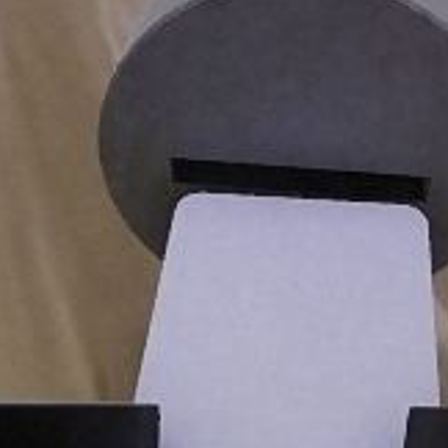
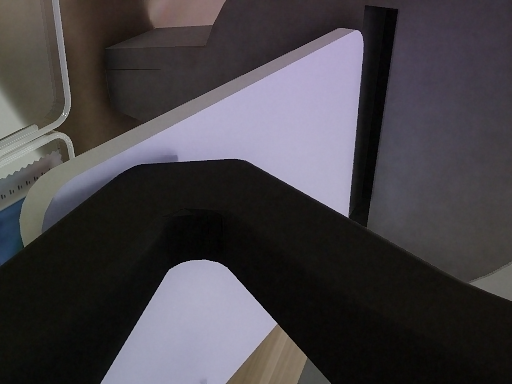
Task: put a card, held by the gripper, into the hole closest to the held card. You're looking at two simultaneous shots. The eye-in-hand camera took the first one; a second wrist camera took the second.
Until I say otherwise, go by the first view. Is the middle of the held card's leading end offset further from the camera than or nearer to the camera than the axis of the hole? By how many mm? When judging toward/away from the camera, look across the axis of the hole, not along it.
further, 2 mm
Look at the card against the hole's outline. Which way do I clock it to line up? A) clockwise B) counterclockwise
A
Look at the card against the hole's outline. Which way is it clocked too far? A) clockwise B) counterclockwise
B
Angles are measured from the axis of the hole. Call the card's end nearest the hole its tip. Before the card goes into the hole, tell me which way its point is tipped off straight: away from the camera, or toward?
Toward
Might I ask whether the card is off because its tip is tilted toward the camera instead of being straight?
Yes
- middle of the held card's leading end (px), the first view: [301, 204]
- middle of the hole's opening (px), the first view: [299, 179]
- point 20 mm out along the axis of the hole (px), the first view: [294, 245]
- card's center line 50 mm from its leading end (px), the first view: [285, 423]
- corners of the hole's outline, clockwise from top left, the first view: [170, 157], [432, 177], [425, 201], [172, 182]
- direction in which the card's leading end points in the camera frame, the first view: [0.08, -0.81, 0.58]
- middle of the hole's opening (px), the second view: [365, 134]
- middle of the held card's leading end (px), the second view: [347, 145]
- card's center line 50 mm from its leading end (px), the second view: [205, 267]
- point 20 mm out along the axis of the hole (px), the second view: [334, 174]
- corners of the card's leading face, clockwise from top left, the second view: [349, 30], [364, 33], [346, 239], [333, 235]
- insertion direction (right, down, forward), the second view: [0.44, -0.46, 0.77]
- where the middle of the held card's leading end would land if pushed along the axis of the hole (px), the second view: [354, 135]
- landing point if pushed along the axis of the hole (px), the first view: [302, 188]
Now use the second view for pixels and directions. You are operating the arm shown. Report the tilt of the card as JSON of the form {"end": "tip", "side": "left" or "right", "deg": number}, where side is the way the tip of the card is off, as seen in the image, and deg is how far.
{"end": "tip", "side": "right", "deg": 6.6}
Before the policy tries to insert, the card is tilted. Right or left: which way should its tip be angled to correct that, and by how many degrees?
Left, 6.6 degrees
